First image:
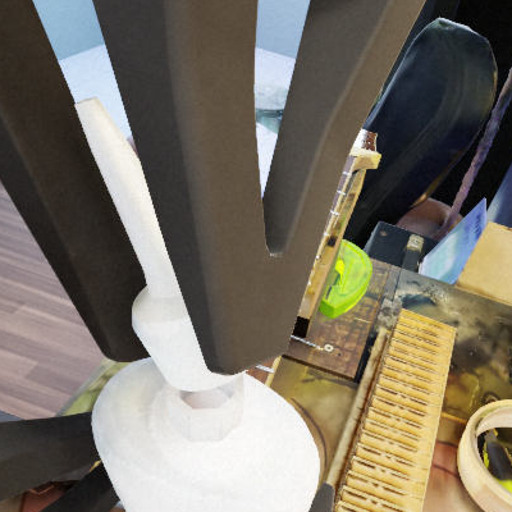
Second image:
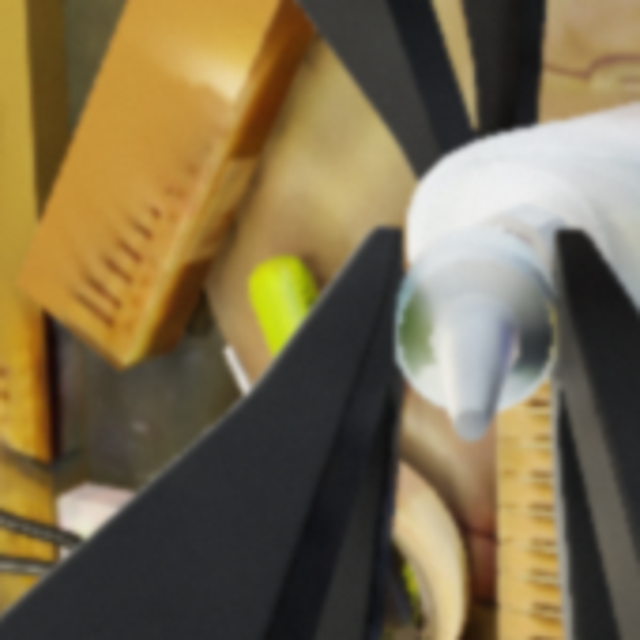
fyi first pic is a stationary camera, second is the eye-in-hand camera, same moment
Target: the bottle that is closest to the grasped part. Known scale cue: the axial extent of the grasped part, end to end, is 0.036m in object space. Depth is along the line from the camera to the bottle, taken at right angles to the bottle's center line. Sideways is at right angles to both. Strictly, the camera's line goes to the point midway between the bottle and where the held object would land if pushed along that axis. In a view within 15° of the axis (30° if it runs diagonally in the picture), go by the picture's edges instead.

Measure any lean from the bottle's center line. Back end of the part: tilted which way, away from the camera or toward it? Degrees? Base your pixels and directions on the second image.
Toward the camera, 22°
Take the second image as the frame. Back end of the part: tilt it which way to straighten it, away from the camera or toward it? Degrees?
Away from the camera, 22°
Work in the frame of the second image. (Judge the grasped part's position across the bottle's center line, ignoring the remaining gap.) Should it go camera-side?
Yes.
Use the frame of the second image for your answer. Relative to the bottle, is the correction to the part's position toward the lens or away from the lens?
Toward the lens
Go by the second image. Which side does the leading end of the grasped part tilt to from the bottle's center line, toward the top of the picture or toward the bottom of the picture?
up
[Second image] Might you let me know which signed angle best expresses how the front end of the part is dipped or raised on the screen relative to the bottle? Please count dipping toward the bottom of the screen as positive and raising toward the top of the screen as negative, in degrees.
-12°
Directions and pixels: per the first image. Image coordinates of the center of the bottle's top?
(206, 384)
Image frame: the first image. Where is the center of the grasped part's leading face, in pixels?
(215, 350)
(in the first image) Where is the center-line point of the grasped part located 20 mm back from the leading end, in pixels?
(154, 233)
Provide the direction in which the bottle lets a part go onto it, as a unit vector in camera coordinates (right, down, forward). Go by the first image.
[-0.17, 0.67, 0.72]
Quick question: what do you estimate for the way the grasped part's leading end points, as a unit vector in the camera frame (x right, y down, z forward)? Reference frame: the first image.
[0.22, 0.76, 0.61]
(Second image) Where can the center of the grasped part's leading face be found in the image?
(478, 304)
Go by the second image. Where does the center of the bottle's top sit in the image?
(503, 269)
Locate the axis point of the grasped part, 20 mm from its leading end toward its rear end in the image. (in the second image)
(474, 361)
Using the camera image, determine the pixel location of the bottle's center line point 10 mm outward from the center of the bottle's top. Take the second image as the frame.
(463, 288)
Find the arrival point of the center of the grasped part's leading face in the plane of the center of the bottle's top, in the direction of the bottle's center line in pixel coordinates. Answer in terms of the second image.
(501, 292)
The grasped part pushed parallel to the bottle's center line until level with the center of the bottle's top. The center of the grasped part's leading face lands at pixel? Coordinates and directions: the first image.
(216, 373)
